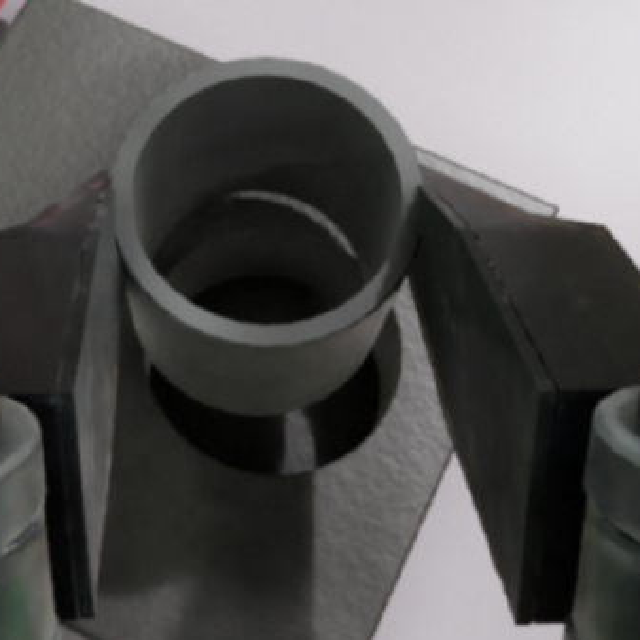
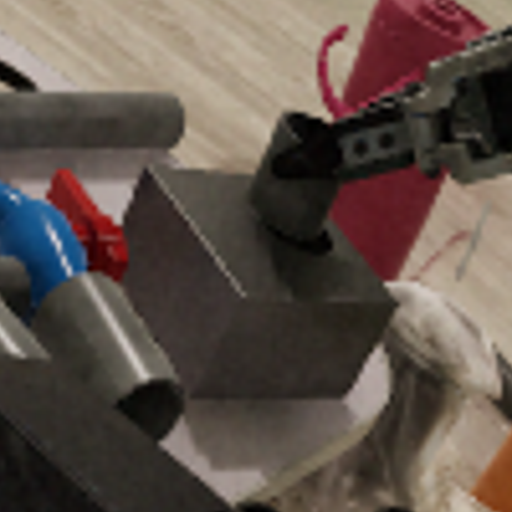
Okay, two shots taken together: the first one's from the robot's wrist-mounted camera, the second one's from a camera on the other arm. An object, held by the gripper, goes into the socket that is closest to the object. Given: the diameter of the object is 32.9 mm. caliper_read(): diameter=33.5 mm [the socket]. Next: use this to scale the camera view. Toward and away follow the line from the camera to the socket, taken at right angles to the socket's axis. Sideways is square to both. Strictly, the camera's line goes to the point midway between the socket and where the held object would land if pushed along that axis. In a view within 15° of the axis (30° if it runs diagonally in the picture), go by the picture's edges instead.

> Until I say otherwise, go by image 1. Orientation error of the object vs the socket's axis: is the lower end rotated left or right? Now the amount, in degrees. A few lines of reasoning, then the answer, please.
Lower end at [255, 291]
30 mm back along its center line: [264, 205]
If it were straight, that would be at [268, 200]
The difference has a component of 3.3 px left
At about 9.42 px/mm, that's 3.3 / 9.42 = 0.4 mm
Its tail end leans asin(0.4 / 30) = 1° that way, so its lower end points right
Final answer: 1 degree right

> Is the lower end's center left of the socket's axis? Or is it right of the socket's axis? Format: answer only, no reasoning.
Left

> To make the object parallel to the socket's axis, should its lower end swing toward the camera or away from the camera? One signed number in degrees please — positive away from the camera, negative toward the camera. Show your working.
If it were straight, the object would be seen about 19° from end-on
It's seen about 18° from end-on
Its tail end leans 19 - 18 = 1° toward the camera, so its lower end points away from the camera
Final answer: -1

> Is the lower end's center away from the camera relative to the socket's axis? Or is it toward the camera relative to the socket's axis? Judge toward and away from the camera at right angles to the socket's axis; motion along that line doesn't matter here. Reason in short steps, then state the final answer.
Image 1: lower end at [255, 291], socket at [271, 345]
Image 2: lower end at [283, 212], socket at [296, 226]
Let g be the gap along the axis, d the offset away from image 1's camera, and s the offset to the right in image 1
s ≈ -3.4 mm
In image 1 it looks 6.5 mm out along the axis: 0.29 g + 0.96 d + 0.04 s = 6.5
In image 2 it looks 2.4 mm out along the axis: 0.92 g + 0.18 d + 0.35 s = 2.4
Solving: g = 2.7 mm, d = 6.1 mm
Final answer: Away
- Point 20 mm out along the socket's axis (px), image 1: [282, 296]
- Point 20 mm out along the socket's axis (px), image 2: [317, 180]
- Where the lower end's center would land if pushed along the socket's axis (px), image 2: [281, 218]
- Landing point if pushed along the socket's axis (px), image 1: [254, 297]
